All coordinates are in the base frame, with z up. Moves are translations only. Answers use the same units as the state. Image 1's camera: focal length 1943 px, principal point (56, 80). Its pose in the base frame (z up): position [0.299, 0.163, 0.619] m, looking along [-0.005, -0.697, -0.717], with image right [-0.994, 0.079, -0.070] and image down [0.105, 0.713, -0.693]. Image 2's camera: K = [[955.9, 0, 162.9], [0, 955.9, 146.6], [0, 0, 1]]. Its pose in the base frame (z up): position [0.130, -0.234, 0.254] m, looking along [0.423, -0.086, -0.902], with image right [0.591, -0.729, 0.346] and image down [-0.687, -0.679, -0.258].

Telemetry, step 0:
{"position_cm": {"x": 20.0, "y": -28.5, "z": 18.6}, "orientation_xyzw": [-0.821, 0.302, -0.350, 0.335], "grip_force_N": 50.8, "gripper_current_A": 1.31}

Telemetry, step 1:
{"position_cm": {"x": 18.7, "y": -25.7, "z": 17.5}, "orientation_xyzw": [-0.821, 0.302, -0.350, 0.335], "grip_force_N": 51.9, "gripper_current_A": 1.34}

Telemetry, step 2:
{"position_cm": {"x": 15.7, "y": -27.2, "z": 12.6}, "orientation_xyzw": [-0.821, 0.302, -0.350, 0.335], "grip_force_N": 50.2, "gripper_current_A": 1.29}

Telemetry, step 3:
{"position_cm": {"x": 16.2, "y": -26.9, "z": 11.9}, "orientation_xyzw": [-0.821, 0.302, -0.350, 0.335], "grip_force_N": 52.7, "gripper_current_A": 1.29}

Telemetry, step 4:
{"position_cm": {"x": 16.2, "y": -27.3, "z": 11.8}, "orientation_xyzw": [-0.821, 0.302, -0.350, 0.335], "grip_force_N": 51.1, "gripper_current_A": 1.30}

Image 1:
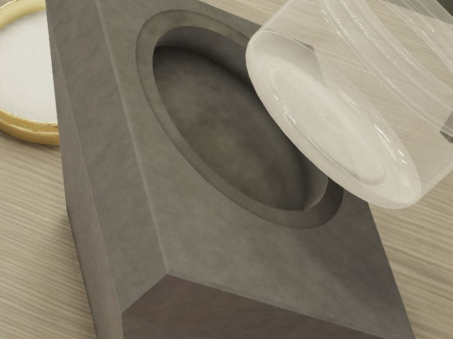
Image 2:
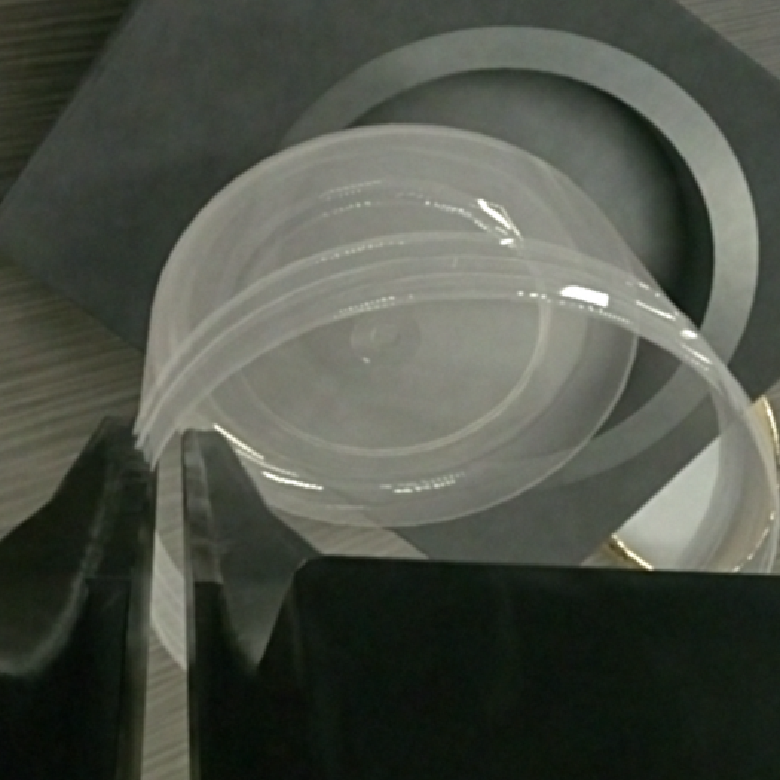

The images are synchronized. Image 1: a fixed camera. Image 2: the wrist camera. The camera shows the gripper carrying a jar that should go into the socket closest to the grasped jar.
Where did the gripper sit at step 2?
{"x": 15.7, "y": -27.2, "z": 12.6}

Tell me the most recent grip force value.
51.1 N

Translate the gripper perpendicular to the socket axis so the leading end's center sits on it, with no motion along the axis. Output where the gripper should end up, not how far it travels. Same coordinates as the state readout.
{"x": 17.4, "y": -28.9, "z": 12.9}

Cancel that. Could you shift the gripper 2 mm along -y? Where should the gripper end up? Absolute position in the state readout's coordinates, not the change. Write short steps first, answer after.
Now at {"x": 16.2, "y": -27.3, "z": 11.8}
Move by {"x": 0.0, "y": -0.2, "z": 0.0}
x: 16.2 + 0.0 = 16.2
y: -27.3 - 0.2 = -27.5
z: 11.8 + 0.0 = 11.8
Answer: {"x": 16.2, "y": -27.5, "z": 11.8}
